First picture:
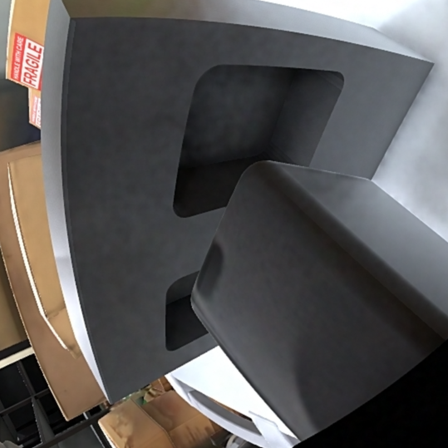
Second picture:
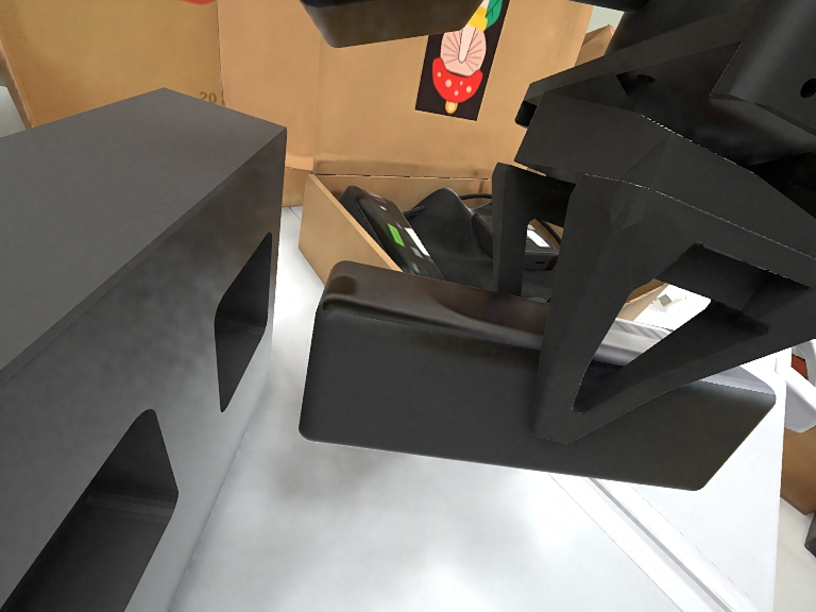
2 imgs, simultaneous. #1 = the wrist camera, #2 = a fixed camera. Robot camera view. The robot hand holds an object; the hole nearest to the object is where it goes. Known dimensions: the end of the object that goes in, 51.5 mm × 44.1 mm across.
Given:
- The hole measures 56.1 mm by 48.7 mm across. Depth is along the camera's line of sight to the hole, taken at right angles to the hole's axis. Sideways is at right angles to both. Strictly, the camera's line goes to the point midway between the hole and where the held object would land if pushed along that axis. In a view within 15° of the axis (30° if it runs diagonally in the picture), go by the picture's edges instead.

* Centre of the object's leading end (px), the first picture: [279, 232]
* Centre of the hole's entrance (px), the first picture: [261, 140]
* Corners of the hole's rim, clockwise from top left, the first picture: [200, 64], [350, 72], [300, 186], [170, 222]
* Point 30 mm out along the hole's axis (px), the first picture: [324, 198]
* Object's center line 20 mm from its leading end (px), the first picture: [327, 280]
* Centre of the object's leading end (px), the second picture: [315, 343]
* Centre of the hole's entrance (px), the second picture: [247, 321]
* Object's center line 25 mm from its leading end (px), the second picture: [387, 355]
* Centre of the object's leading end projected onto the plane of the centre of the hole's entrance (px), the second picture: [233, 324]
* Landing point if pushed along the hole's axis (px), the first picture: [227, 176]
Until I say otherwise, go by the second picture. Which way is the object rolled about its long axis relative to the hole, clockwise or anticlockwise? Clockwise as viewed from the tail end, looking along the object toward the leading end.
Clockwise
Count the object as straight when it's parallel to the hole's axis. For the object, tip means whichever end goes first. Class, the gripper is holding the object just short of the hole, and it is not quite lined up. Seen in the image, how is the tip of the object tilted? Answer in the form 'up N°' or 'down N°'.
down 4.0°
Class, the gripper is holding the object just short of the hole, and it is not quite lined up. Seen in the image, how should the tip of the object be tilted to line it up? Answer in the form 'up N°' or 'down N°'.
up 4.0°
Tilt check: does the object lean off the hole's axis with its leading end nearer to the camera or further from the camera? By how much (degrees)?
0.3 degrees nearer
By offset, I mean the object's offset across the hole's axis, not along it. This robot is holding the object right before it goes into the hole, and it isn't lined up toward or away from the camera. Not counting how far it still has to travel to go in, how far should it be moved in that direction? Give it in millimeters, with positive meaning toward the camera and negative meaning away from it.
-15.0 mm
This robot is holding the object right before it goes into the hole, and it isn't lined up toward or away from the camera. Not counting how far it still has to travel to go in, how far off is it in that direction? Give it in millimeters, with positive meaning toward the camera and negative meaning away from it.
+15.0 mm
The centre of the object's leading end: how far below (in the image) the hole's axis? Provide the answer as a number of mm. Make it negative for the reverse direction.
2.1
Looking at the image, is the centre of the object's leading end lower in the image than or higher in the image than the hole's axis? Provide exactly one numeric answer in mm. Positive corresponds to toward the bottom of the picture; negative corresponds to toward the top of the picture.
2.1
